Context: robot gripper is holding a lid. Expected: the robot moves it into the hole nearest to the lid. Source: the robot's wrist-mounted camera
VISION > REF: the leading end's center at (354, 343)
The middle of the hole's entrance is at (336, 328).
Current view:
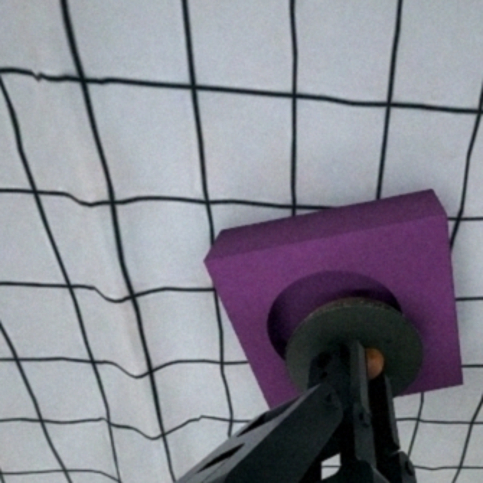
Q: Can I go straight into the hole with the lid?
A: No. Shift the lid 8 mm to the left and 8 mm toward the viewer. Then push it straight in.
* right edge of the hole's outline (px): (403, 325)
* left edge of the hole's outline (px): (267, 331)
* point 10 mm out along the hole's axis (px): (336, 343)
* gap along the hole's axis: 1 mm
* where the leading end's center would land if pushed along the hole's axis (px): (354, 342)
